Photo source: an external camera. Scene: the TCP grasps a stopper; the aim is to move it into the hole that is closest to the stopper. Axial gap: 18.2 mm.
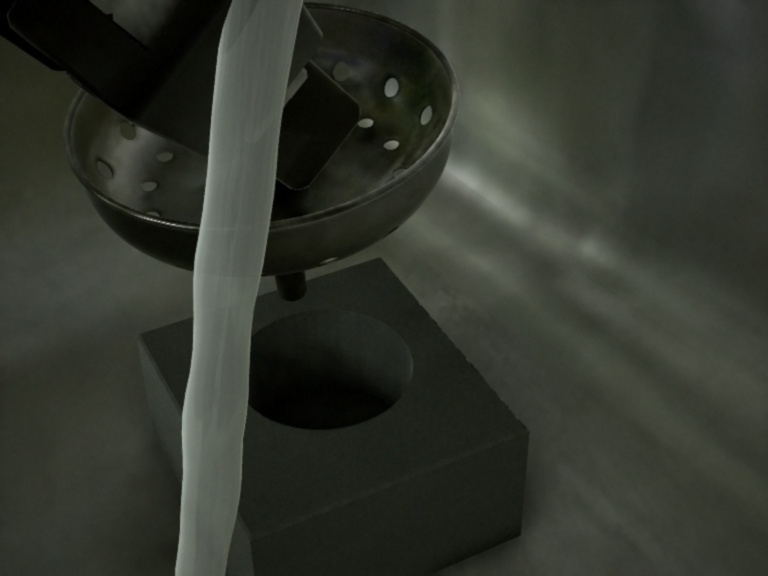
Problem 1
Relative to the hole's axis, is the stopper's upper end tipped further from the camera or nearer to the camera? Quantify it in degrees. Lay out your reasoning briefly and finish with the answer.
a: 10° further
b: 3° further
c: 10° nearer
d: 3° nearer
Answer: Leading end at (293, 294)
30 mm back along its center line: (275, 189)
If it were straight, that would be at (284, 183)
The difference has a component of 4.8 px nearer to the camera
At about 2.64 px/mm, that's 4.8 / 2.64 = 1.8 mm
Its upper end leans asin(1.8 / 30) = 3° that way, so its leading end points further from the camera
Final answer: d
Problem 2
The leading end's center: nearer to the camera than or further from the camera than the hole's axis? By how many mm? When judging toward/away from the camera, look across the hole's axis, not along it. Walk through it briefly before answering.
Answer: Leading end at (293, 294), hole at (323, 366)
Gap along the axis ≈ 18.2 mm
Pushed straight in, it lands at (297, 354)
Its miss has a component of 13.7 px further from the camera
Scale that way ≈ 2.85 px/mm
Offset = 13.7 / 2.85 = 4.8 mm
Final answer: Further, 4.8 mm
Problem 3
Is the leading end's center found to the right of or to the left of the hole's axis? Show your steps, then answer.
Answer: Leading end at (293, 294), hole at (323, 366)
Gap along the axis ≈ 18.2 mm
Pushed straight in, it lands at (297, 354)
Its miss has a component of 25.4 px to the left
Scale that way ≈ 4.28 px/mm
Offset = 25.4 / 4.28 = 5.9 mm
Final answer: Left
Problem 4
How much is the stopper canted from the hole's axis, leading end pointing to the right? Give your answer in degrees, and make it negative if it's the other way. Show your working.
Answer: Leading end at (293, 294)
30 mm back along its center line: (275, 189)
If it were straight, that would be at (284, 183)
The difference has a component of 9.6 px to the left
At about 4.76 px/mm, that's 9.6 / 4.76 = 2.0 mm
Its upper end leans asin(2.0 / 30) = 4° that way, so its leading end points to the right
Final answer: 4
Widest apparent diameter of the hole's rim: 178 px
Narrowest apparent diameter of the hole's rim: 119 px
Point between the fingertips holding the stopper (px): (294, 124)
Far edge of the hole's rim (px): (319, 309)
